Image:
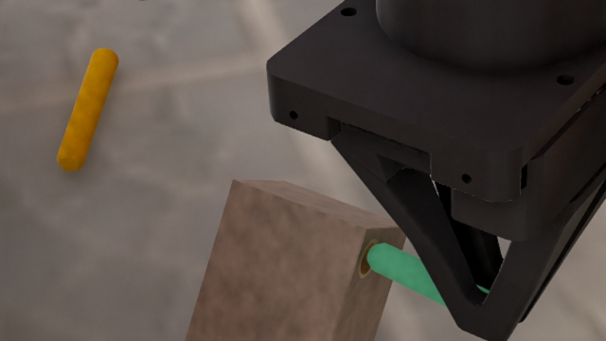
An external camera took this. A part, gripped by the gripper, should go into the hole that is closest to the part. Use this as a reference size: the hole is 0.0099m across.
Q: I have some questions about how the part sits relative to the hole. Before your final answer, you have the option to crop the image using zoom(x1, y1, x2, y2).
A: zoom(340, 170, 470, 300)
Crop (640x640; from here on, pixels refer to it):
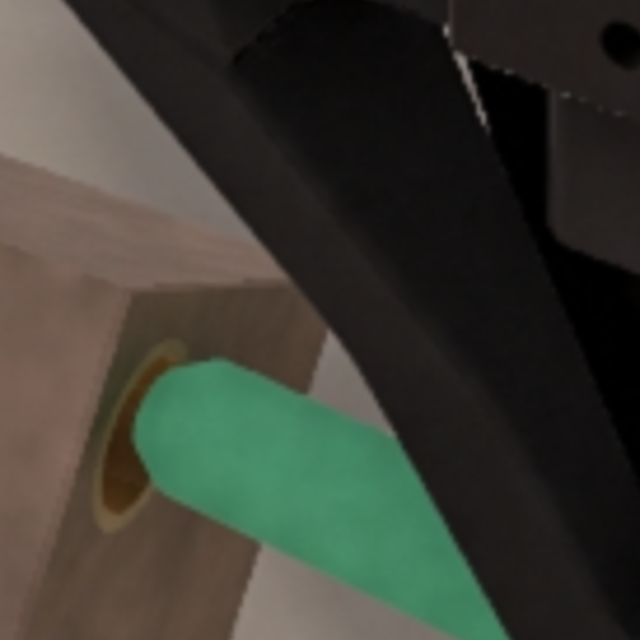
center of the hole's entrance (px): [141, 435]
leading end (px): [158, 409]
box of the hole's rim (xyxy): [101, 356, 180, 515]
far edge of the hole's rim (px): [168, 445]
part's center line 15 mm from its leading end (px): [375, 512]
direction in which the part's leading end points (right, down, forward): [-0.81, -0.37, 0.46]
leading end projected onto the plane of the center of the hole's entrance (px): [141, 403]
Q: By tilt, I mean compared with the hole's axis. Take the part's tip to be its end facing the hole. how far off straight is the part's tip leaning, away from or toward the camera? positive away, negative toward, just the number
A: +4°
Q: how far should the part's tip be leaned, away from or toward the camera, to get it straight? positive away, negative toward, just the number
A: -4°
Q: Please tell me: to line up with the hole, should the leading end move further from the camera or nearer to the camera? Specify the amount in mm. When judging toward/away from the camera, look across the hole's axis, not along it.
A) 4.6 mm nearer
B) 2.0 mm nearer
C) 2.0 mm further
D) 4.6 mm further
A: C
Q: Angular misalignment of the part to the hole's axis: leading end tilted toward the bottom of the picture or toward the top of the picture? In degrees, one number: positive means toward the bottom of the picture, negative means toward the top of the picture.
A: -5
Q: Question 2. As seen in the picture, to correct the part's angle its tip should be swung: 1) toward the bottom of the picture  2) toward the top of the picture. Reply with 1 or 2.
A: 1
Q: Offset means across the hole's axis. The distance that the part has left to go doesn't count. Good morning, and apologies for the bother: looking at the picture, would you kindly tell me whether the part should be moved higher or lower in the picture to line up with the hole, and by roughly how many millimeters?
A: Lower, by 1.8 mm
